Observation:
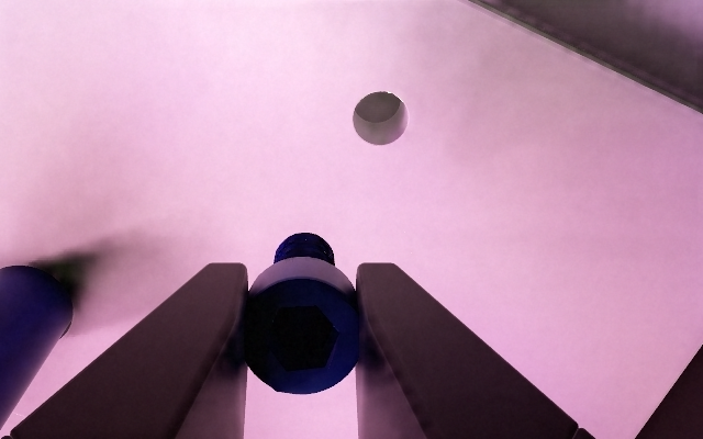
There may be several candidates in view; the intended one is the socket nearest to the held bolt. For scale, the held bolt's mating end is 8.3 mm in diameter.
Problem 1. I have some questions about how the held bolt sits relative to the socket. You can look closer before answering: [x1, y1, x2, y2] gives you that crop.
[150, 29, 560, 439]
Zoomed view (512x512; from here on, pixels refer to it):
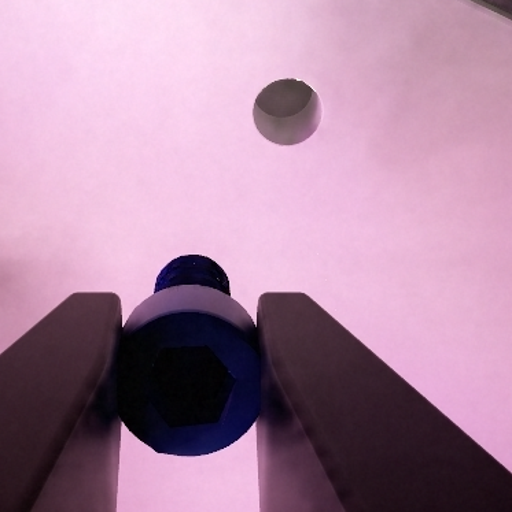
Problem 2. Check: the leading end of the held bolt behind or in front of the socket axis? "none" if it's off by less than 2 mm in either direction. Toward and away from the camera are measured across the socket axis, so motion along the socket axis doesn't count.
Behind
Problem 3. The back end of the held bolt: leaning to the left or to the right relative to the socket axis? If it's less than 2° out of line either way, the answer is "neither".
neither
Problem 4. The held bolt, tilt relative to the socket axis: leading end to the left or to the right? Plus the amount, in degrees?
1° left
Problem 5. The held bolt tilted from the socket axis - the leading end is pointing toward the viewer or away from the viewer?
Away
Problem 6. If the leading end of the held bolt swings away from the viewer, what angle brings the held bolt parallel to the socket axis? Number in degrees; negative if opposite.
-10
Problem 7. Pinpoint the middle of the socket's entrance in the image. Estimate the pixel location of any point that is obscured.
x=287, y=112
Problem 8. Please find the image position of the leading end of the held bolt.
x=192, y=289
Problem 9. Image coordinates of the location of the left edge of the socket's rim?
x=253, y=113
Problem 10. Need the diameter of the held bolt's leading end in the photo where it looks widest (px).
75
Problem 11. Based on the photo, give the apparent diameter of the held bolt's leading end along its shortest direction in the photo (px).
72
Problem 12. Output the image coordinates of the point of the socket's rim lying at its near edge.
x=286, y=78
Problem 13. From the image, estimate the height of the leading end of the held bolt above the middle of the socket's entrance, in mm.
28.3
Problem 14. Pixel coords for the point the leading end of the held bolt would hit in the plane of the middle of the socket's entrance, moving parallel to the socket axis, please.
x=200, y=201
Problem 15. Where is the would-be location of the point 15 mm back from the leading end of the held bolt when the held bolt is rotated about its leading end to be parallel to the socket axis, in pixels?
x=186, y=355
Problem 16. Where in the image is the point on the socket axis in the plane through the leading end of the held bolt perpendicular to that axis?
x=302, y=181
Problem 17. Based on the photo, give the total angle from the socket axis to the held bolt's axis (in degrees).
10
